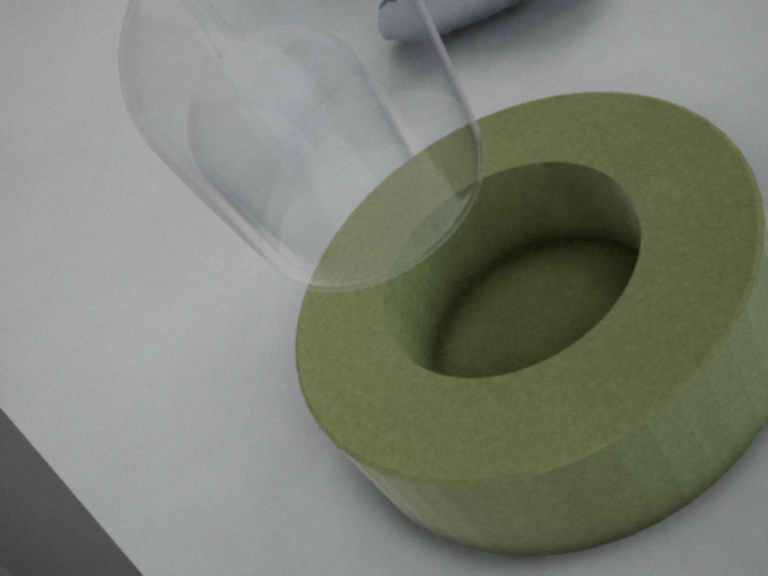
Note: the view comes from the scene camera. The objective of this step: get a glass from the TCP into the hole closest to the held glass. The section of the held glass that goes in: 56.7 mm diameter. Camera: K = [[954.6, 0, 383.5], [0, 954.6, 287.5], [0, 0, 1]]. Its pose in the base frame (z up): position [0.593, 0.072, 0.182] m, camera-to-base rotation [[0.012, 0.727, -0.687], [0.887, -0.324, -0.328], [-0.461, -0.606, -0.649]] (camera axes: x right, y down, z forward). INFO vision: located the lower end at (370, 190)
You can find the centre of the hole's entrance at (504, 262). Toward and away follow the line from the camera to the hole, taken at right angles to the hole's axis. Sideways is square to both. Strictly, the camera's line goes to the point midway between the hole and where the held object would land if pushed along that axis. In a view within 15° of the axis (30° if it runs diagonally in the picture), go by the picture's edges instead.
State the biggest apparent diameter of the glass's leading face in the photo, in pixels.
249
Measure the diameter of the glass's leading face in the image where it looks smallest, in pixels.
163
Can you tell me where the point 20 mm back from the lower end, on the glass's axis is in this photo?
(326, 128)
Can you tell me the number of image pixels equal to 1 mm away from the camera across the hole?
3.0
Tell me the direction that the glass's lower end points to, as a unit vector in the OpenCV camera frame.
[0.43, 0.55, 0.72]
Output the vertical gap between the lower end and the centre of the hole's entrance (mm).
29.9
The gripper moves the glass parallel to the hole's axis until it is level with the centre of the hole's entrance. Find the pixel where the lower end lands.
(429, 275)
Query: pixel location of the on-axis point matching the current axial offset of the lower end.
(449, 172)
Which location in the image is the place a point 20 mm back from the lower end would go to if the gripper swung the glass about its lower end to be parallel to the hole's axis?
(324, 123)
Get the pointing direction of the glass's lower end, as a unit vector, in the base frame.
[-0.09, -0.03, -1.00]
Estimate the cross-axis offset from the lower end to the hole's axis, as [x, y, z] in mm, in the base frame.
[4.6, 18.6, 0.0]
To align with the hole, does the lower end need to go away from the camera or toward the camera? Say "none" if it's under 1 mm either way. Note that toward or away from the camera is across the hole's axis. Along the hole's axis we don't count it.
toward
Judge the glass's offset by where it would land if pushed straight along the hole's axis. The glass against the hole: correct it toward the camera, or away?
toward the camera
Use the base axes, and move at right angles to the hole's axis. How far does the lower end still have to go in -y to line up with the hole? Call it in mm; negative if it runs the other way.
-18.6
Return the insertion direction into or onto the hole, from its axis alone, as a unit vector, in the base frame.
[0.00, 0.00, -1.00]
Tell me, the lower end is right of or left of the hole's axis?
left
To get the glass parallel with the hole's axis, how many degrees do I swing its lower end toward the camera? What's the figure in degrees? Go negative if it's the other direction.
+5.7
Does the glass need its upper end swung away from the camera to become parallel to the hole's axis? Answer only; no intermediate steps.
yes
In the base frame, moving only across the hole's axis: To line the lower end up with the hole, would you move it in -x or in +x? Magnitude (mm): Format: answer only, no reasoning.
4.6 mm +x
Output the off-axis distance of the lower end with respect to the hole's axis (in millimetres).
19.2
